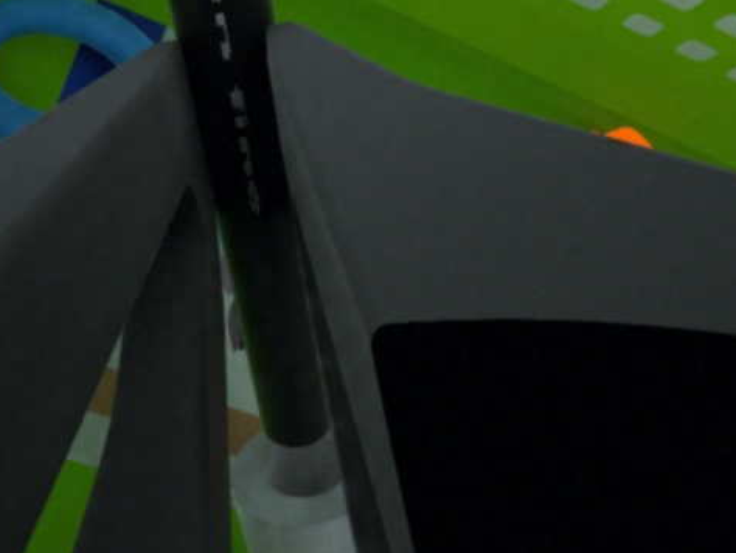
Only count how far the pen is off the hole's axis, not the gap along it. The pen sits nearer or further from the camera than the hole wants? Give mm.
Further, 2.5 mm.
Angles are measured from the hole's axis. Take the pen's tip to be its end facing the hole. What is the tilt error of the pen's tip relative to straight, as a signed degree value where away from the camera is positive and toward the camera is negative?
+6°
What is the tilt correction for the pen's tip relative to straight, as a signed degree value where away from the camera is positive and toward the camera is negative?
-6°
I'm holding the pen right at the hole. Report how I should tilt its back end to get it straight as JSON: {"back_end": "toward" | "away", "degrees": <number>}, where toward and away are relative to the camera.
{"back_end": "away", "degrees": 6}
